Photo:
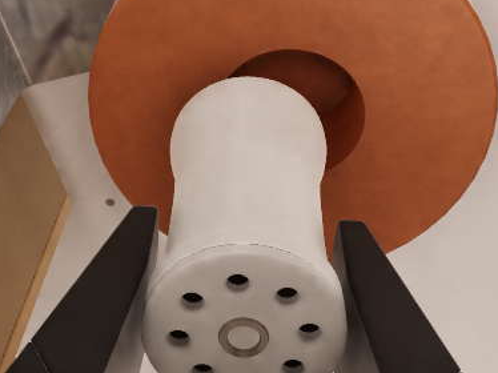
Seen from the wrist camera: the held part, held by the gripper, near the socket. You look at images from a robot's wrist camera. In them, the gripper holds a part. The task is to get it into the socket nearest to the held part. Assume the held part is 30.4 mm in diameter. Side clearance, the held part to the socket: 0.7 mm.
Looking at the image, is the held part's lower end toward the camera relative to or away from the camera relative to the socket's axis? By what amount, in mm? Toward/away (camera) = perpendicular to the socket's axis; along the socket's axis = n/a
2 mm toward
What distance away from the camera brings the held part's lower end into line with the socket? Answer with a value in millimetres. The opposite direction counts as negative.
2
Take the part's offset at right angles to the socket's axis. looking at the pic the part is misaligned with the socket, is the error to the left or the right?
to the left
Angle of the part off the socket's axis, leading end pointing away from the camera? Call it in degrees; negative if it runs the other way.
2
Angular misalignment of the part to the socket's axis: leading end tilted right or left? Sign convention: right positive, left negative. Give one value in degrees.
-2
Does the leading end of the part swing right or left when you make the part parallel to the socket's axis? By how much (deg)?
2° right
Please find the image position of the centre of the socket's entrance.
(289, 117)
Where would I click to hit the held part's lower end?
(248, 142)
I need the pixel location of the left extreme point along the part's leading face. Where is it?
(172, 140)
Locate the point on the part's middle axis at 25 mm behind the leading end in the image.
(246, 214)
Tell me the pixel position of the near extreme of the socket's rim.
(293, 49)
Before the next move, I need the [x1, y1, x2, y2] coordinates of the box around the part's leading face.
[172, 73, 324, 205]
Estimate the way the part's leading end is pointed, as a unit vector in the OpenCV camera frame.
[0.03, -0.47, 0.88]
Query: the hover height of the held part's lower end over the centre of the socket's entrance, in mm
14
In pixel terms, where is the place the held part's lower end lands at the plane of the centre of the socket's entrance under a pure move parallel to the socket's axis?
(250, 109)
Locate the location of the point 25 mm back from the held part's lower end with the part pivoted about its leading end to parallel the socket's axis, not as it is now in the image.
(242, 218)
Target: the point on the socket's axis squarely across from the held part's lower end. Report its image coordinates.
(289, 151)
